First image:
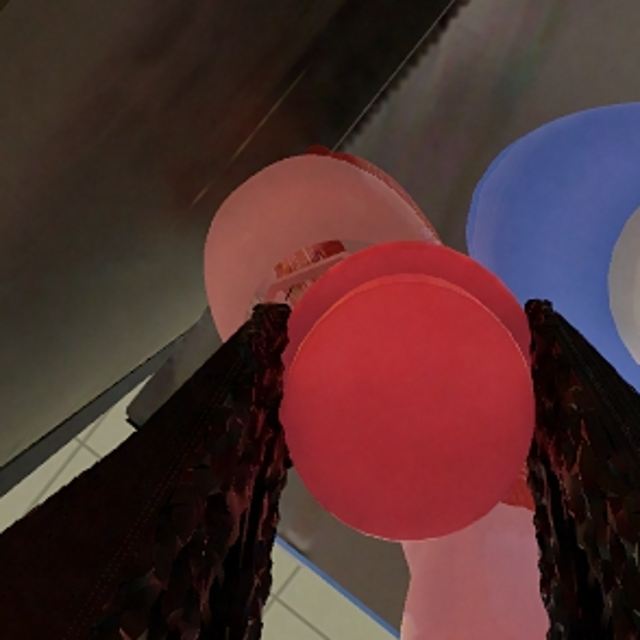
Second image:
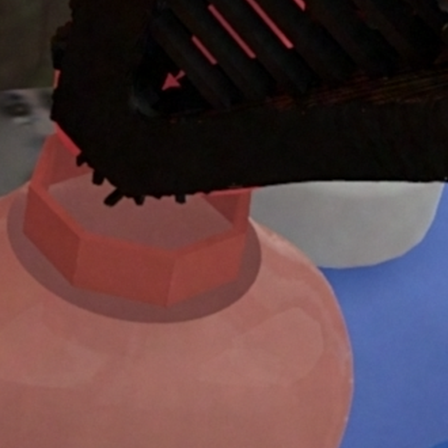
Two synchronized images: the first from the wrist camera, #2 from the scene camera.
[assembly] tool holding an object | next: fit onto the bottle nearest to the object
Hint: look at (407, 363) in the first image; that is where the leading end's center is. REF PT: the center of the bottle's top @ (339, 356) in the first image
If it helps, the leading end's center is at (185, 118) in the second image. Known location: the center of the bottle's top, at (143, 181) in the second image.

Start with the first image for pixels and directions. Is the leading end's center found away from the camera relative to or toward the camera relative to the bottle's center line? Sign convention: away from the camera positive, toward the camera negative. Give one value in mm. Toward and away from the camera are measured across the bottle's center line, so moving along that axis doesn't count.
-1.6
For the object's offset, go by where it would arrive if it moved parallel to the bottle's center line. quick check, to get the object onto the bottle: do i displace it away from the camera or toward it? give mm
away from the camera, 1.6 mm
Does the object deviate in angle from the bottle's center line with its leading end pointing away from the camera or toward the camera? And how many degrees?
Away, 5 degrees
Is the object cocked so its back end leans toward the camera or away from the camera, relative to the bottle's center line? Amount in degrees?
Toward, 5 degrees
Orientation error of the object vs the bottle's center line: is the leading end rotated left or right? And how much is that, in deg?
Right, 1 degree
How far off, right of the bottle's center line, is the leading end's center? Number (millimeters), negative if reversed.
10.4
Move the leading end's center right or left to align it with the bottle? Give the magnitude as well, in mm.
Left, 10.4 mm
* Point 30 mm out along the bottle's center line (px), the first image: (316, 429)
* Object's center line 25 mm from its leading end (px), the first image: (409, 406)
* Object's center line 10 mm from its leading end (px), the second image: (191, 54)
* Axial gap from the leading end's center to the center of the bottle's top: 4.8 mm
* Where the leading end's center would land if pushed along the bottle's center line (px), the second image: (180, 147)
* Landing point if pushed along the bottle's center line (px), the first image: (407, 355)
